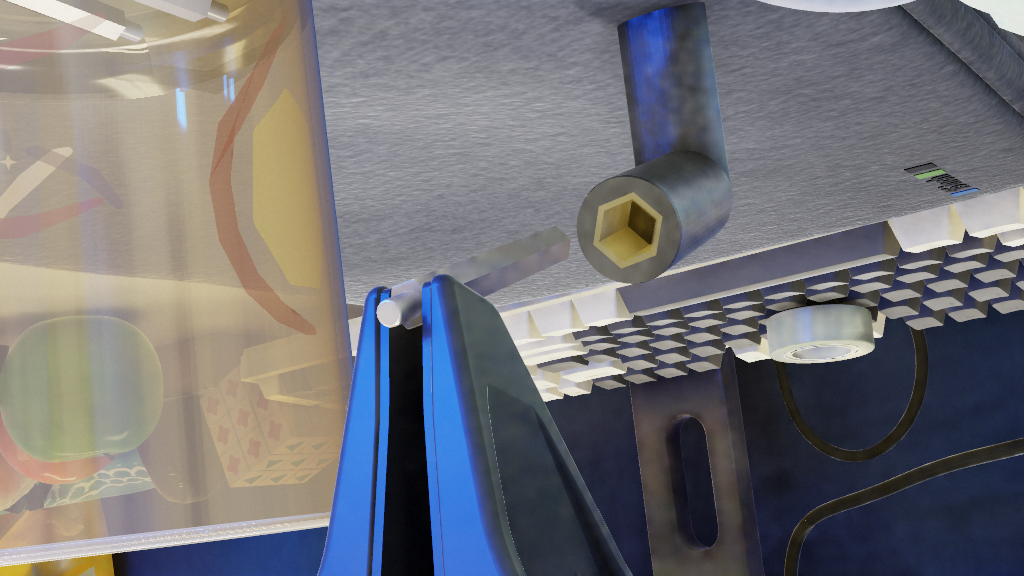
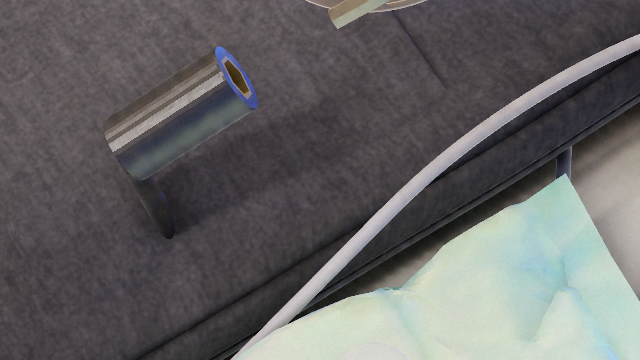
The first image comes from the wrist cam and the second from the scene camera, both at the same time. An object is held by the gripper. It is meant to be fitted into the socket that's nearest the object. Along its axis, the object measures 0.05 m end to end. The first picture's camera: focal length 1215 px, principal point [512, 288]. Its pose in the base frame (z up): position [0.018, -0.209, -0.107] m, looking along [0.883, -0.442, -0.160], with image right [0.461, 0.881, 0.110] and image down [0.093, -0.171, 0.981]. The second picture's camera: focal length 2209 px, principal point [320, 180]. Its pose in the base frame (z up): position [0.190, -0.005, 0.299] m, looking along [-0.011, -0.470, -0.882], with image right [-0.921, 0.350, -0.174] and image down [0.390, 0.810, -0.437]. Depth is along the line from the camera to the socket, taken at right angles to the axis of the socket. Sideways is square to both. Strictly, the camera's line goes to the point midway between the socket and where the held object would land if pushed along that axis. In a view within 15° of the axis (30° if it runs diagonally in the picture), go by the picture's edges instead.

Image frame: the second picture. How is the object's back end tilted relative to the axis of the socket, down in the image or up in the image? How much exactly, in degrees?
down, 4 degrees

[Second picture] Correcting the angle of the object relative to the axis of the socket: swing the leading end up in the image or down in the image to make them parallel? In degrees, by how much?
down, 4 degrees

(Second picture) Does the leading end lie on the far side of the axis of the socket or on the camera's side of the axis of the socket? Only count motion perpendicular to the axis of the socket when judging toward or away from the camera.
far side

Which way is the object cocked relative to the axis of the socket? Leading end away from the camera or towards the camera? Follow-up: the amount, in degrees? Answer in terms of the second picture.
0 degrees
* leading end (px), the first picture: [553, 245]
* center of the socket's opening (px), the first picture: [627, 230]
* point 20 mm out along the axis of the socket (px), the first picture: [582, 256]
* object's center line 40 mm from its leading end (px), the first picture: [429, 296]
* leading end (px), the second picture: [333, 19]
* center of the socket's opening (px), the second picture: [236, 77]
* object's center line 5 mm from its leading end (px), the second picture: [351, 9]
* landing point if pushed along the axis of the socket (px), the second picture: [241, 78]
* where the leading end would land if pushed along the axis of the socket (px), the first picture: [616, 213]

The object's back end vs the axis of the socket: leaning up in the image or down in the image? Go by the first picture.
up
